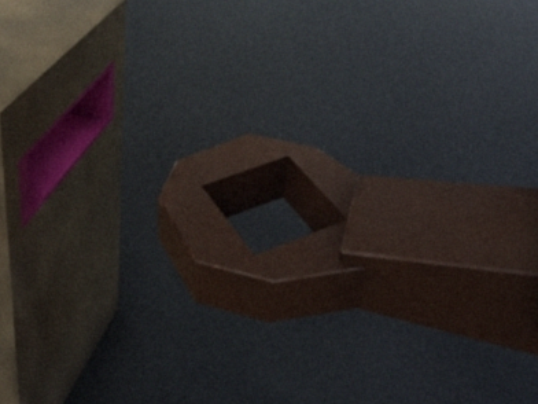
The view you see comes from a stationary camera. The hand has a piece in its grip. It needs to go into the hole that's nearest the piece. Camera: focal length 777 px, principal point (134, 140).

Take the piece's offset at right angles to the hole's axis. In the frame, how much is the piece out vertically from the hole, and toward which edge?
7 mm, toward the bottom edge

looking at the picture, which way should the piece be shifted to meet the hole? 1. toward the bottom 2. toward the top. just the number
2

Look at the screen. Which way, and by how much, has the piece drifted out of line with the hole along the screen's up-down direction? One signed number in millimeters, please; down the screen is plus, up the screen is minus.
+7 mm

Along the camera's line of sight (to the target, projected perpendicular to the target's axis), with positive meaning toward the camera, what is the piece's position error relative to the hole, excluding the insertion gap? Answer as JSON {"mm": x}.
{"mm": -5}

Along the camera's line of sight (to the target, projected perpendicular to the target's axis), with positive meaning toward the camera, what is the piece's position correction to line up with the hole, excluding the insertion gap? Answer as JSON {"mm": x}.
{"mm": 5}
